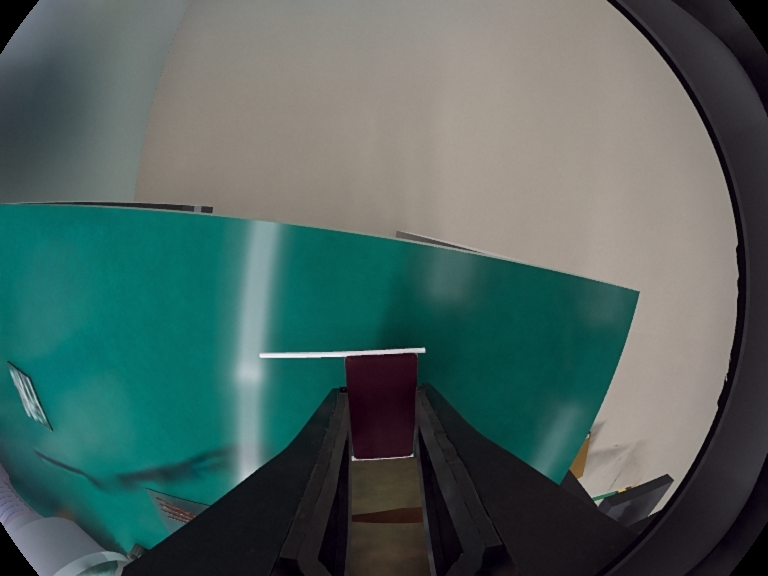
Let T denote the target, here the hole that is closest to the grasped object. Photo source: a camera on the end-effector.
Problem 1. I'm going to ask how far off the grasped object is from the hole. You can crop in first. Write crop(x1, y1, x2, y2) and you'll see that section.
crop(250, 216, 610, 576)
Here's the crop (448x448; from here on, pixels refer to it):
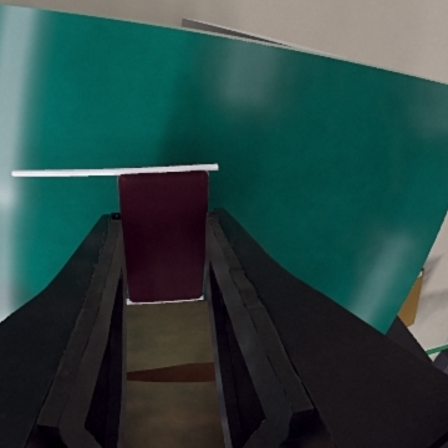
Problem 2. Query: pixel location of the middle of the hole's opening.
(185, 373)
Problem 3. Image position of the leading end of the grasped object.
(126, 303)
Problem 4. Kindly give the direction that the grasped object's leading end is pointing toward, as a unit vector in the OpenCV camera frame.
[0.02, 0.98, 0.20]
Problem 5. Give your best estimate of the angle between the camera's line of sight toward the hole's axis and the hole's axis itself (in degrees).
36°
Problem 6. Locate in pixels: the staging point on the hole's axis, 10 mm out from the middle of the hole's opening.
(188, 355)
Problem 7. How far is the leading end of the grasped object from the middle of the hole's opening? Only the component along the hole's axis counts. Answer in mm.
27.5 mm
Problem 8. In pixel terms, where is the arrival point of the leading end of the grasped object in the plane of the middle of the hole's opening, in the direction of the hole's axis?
(127, 358)
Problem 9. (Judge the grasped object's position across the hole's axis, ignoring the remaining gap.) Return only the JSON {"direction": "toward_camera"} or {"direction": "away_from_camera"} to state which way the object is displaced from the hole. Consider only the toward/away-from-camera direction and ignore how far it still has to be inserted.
{"direction": "away_from_camera"}
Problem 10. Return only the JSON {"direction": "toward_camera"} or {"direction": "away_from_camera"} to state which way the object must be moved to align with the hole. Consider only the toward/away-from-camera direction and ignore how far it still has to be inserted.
{"direction": "toward_camera"}
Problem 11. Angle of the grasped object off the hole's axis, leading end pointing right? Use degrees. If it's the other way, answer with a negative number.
+4
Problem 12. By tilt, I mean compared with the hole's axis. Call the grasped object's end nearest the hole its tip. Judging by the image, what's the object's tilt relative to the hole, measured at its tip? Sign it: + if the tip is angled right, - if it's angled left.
4°
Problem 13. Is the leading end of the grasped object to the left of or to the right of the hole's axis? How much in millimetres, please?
Left, 19.0 mm
